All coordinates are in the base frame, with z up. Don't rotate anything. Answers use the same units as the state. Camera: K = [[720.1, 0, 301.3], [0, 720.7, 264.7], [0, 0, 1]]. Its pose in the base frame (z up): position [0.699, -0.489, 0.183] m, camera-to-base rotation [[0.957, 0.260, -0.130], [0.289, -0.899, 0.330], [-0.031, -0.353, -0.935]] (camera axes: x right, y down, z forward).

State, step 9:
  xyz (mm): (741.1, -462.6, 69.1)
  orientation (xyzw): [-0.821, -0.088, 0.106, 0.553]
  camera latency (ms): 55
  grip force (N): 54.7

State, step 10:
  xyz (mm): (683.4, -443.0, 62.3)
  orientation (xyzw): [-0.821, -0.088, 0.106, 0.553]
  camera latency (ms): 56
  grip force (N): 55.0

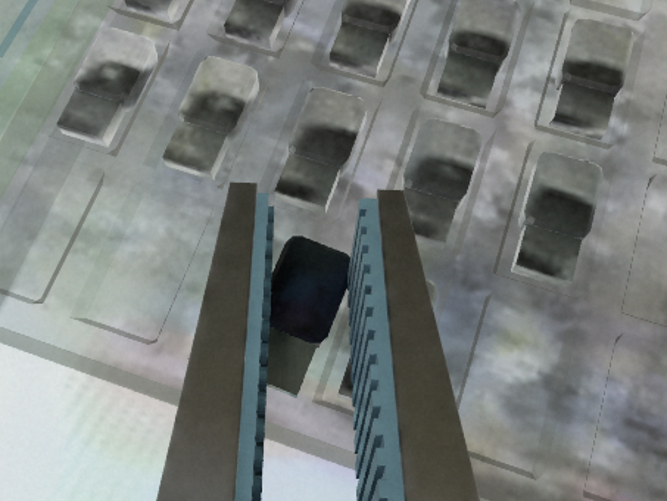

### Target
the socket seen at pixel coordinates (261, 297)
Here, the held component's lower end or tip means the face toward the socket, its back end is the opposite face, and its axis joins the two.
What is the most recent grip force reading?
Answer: 55.0 N
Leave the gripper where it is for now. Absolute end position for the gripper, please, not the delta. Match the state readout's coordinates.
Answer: (683.4, -443.0, 62.3)
